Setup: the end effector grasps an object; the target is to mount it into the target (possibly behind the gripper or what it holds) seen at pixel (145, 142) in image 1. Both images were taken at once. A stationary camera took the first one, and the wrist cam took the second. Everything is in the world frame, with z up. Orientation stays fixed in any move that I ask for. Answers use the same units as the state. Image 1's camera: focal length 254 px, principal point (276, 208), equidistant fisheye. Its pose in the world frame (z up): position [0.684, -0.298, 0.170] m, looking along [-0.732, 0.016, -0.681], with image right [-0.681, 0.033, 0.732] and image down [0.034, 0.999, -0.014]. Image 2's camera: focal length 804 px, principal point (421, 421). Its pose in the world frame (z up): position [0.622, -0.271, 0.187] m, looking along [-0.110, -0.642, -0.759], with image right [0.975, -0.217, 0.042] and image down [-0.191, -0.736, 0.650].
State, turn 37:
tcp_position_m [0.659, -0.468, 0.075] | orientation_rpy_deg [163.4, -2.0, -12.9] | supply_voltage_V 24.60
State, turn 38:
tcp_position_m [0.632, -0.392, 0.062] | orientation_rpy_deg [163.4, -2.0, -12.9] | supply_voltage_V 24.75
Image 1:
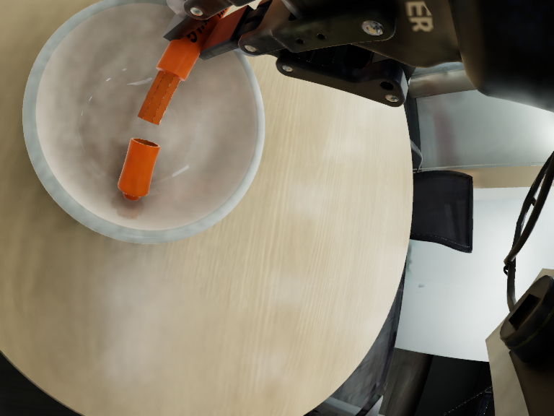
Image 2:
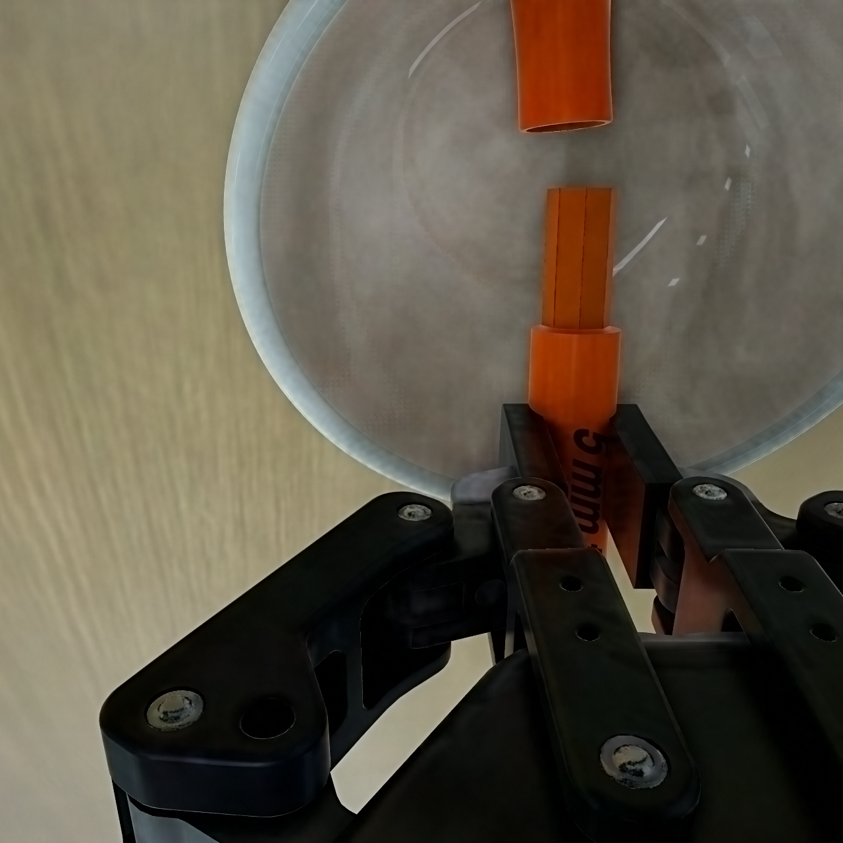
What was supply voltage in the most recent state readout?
24.75 V
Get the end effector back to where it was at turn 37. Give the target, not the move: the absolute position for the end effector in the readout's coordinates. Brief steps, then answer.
Now at [0.632, -0.392, 0.062]
Move by [0.027, -0.076, 0.013]
x: 0.632 + 0.027 = 0.659
y: -0.392 - 0.076 = -0.468
z: 0.062 + 0.013 = 0.075
=> [0.659, -0.468, 0.075]
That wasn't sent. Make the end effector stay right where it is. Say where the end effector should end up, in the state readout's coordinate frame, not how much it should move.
[0.632, -0.392, 0.062]
